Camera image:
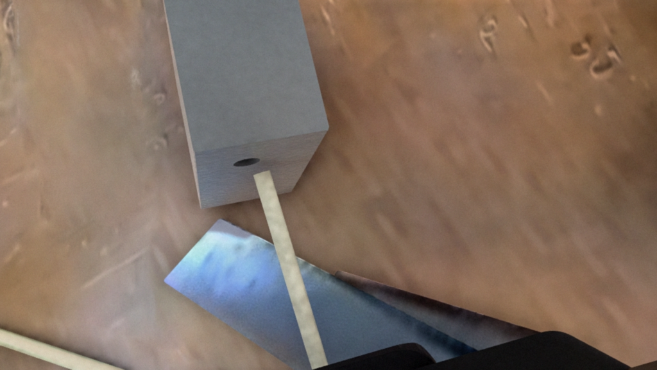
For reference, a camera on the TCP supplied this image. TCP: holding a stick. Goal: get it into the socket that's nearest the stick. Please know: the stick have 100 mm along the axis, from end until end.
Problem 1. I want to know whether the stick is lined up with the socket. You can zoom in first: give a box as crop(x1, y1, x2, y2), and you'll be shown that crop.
crop(180, 130, 310, 260)
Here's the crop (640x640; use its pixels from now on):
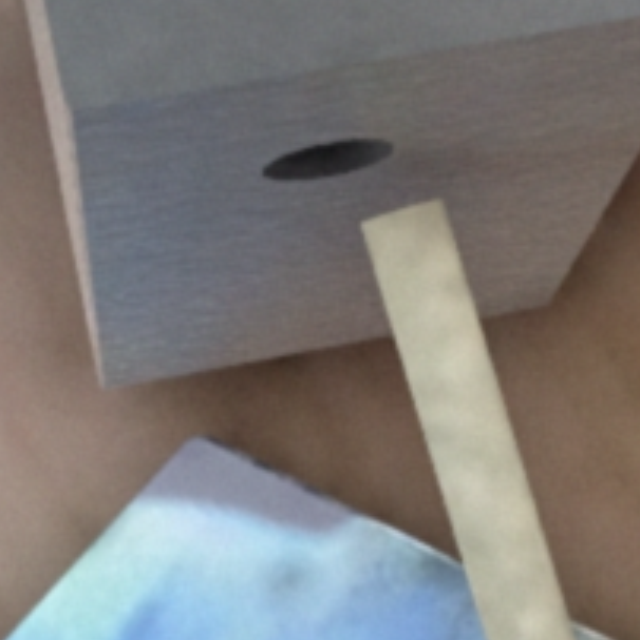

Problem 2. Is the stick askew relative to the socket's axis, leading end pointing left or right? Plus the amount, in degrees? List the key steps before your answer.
Leading end at [401, 211]
20 mm back along its center line: [504, 549]
If it were straight, that would be at [476, 556]
The difference has a component of 29.7 px right
At about 18.07 px/mm, that's 29.7 / 18.07 = 1.6 mm
Its tail end leans asin(1.6 / 20) = 5° that way, so its leading end points left
Answer: left, 5°

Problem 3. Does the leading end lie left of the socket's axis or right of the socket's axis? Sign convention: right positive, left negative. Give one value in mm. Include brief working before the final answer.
Leading end at [401, 211], socket at [328, 160]
Gap along the axis ≈ 2.4 mm
Pushed straight in, it lands at [392, 170]
Its miss has a component of 60.1 px right
Scale that way ≈ 18.15 px/mm
Offset = 60.1 / 18.15 = 3.3 mm
Answer: 3.3

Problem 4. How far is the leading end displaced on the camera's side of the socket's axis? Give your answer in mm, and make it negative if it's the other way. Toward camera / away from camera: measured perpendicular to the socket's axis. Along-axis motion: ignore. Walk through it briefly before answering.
Leading end at [401, 211], socket at [328, 160]
Gap along the axis ≈ 2.4 mm
Pushed straight in, it lands at [392, 170]
Its miss has a component of 22.9 px farther from the camera
Scale that way ≈ 4.43 px/mm
Offset = 22.9 / 4.43 = 5.2 mm
Answer: -5.2

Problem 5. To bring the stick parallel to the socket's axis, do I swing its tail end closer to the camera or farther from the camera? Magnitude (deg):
closer, 10°
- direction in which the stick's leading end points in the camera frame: [-0.29, -0.96, 0.00]
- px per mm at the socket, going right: 18.5
